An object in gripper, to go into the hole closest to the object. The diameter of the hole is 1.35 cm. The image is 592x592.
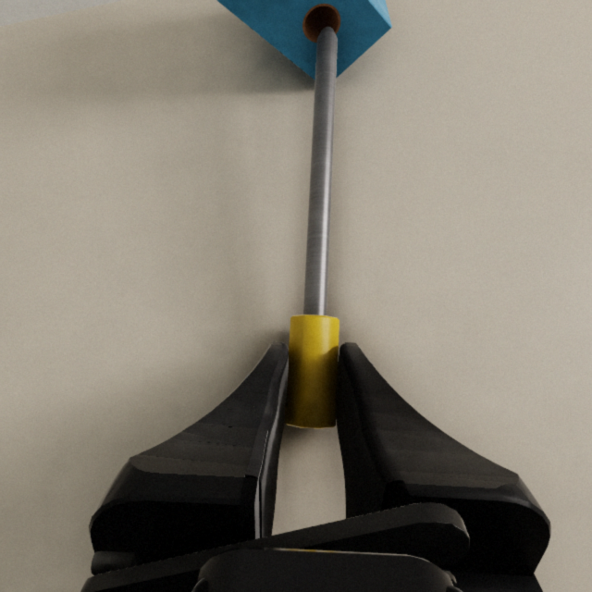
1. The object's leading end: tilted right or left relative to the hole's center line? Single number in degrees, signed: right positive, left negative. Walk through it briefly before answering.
Leading end at [327, 31]
50 mm back along its center line: [322, 146]
If it were straight, that would be at [345, 132]
The difference has a component of 25.3 px left
At about 2.83 px/mm, that's 25.3 / 2.83 = 8.9 mm
Its tail end leans asin(8.9 / 50) = 10° that way, so its leading end points right
Answer: 10
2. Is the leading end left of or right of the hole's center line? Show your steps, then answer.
Leading end at [327, 31], hole at [321, 24]
Gap along the axis ≈ 4.4 mm
Pushed straight in, it lands at [326, 23]
Its miss has a component of 4.7 px right
Scale that way ≈ 2.59 px/mm
Offset = 4.7 / 2.59 = 1.8 mm
Answer: Right
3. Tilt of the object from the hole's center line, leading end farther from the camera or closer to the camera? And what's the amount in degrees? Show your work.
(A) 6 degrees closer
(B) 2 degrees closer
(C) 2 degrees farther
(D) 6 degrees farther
Leading end at [327, 31]
50 mm back along its center line: [322, 146]
If it were straight, that would be at [345, 132]
The difference has a component of 10.7 px farther from the camera
At about 1.97 px/mm, that's 10.7 / 1.97 = 5.4 mm
Its tail end leans asin(5.4 / 50) = 6° that way, so its leading end points closer to the camera
Answer: A
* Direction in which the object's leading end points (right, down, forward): [0.05, -0.98, 0.19]
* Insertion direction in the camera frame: [-0.09, -0.94, 0.33]
